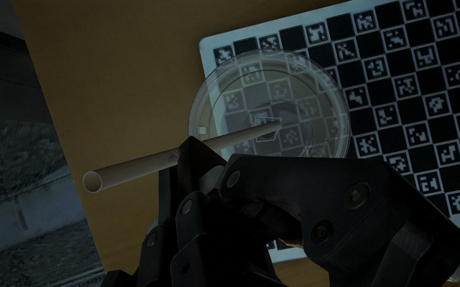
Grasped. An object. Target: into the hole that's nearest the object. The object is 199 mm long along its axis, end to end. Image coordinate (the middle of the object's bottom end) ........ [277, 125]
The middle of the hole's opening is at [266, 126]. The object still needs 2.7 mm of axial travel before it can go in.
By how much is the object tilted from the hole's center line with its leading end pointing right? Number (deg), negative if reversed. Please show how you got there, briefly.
Leading end at [277, 125]
50 mm back along its center line: [253, 132]
If it were straight, that would be at [270, 121]
The difference has a component of 17.1 px left
At about 1.91 px/mm, that's 17.1 / 1.91 = 9.0 mm
Its rear end leans asin(9.0 / 50) = 10° that way, so its leading end points right
=> +10

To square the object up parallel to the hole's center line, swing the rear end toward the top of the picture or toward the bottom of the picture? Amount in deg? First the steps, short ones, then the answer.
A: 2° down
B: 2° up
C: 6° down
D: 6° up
Leading end at [277, 125]
50 mm back along its center line: [253, 132]
If it were straight, that would be at [270, 121]
The difference has a component of 10.7 px toward the bottom of the picture
At about 1.91 px/mm, that's 10.7 / 1.91 = 5.6 mm
Its rear end leans asin(5.6 / 50) = 6° that way, so its leading end points toward the top of the picture
=> D
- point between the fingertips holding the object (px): [196, 164]
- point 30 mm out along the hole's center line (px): [262, 124]
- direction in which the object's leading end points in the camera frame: [0.33, -0.11, 0.94]
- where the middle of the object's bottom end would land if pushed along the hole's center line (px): [277, 125]
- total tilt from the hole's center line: 12°
